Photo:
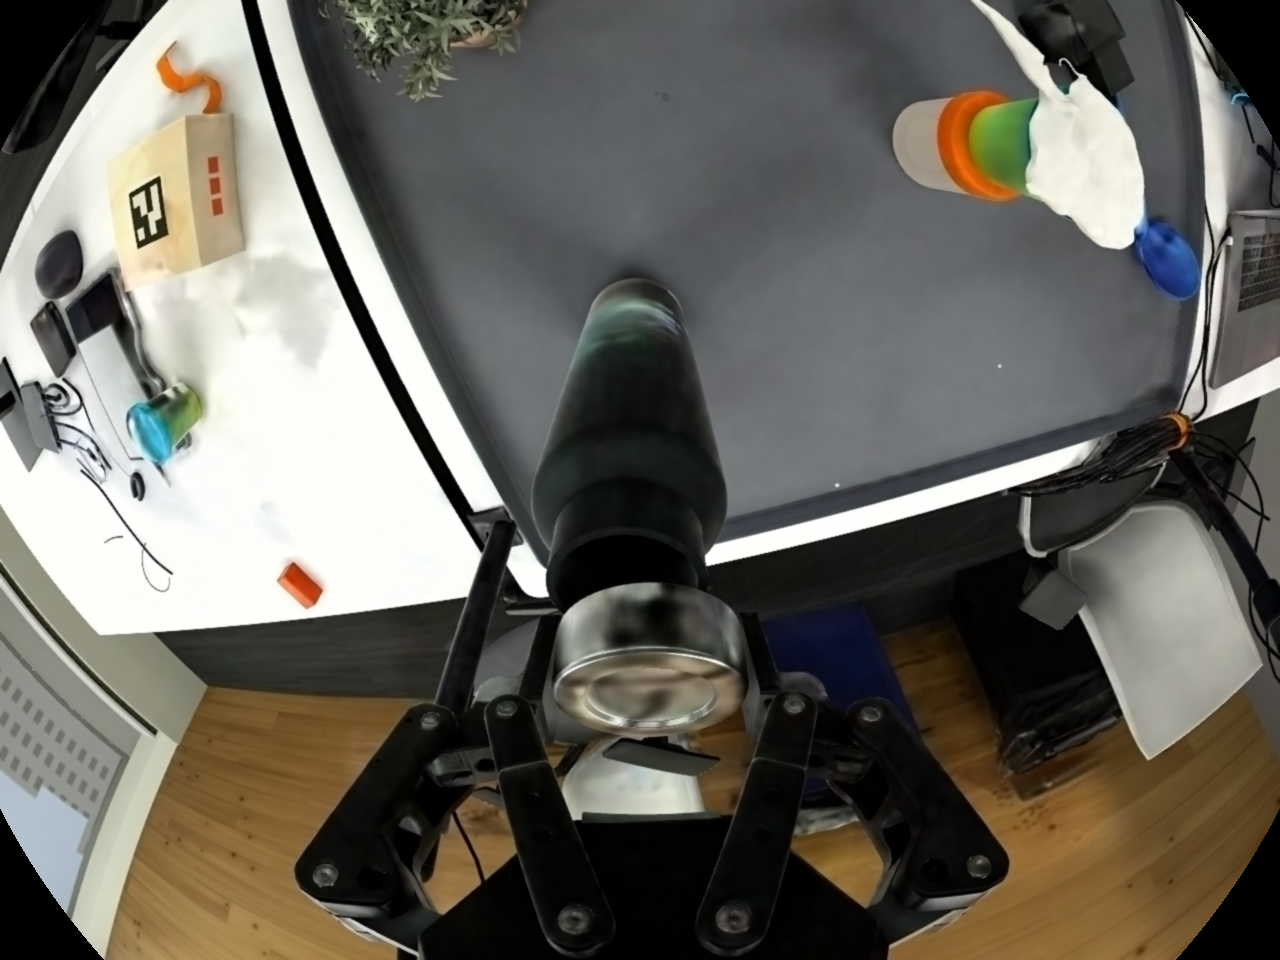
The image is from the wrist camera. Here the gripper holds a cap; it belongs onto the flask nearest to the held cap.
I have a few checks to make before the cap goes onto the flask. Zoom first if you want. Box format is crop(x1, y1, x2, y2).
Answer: crop(440, 420, 810, 790)
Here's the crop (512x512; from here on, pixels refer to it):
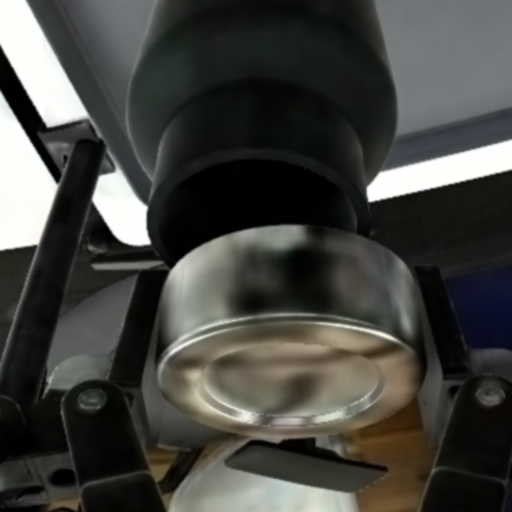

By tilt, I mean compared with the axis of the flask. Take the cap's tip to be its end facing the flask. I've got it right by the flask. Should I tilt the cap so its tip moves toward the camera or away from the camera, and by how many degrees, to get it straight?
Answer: Tip away from the camera, 2.8°

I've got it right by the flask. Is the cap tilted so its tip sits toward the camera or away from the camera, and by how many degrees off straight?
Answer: Tip toward the camera, 2.8°

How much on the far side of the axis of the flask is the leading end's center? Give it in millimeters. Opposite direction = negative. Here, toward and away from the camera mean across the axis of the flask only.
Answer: 15.5

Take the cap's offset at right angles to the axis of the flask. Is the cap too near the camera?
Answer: No
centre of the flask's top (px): (258, 233)
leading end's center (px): (289, 303)
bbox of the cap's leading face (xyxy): [163, 223, 416, 363]
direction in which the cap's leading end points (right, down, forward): [0.00, -0.62, 0.79]
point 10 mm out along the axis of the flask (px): (257, 269)

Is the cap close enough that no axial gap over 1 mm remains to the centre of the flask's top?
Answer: no
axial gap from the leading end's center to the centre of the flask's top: 7.4 mm
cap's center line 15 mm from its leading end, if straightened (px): (290, 359)
